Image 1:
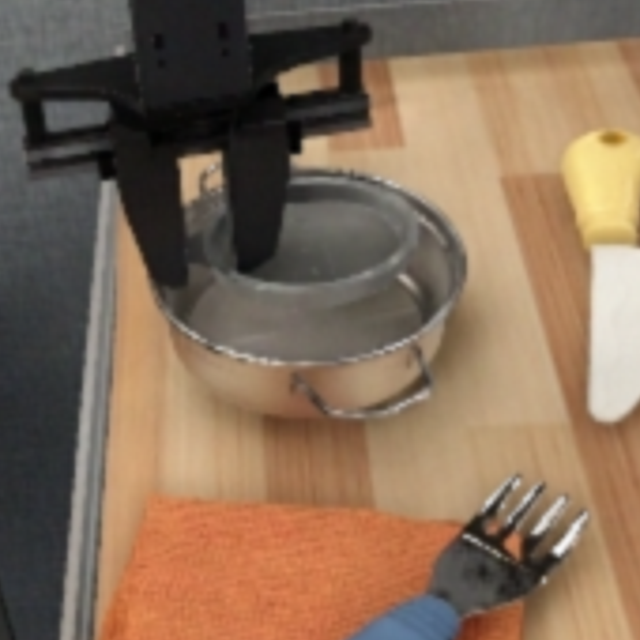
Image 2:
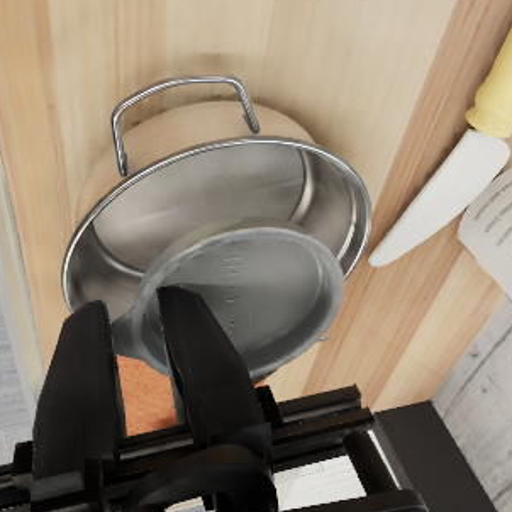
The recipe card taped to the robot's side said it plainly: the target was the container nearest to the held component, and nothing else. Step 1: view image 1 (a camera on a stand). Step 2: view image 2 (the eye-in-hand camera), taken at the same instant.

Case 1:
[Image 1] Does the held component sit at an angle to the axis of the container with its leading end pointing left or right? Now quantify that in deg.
right, 3°
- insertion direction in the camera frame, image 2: [-0.23, -0.60, 0.77]
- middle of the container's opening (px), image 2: [225, 267]
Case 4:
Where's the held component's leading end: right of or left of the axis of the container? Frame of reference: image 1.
right
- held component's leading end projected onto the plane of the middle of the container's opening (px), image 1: [309, 268]
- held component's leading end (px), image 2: [233, 293]
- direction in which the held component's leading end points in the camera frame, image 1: [0.17, 0.78, 0.60]
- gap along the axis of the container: 0.6 cm
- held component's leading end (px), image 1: [309, 252]
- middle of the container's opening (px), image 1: [303, 257]
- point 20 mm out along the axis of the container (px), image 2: [245, 323]
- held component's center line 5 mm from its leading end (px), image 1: [308, 239]
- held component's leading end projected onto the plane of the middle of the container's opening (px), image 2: [228, 278]
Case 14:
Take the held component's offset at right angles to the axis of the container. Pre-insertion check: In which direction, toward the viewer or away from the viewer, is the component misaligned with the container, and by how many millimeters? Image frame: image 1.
Toward the viewer, 5 mm
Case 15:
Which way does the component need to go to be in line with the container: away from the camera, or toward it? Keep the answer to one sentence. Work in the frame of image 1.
It needs to go away from the camera.
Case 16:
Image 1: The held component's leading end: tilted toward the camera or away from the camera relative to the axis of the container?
toward
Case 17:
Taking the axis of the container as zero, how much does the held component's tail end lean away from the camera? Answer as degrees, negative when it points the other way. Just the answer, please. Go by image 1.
6
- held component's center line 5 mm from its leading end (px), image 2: [238, 306]
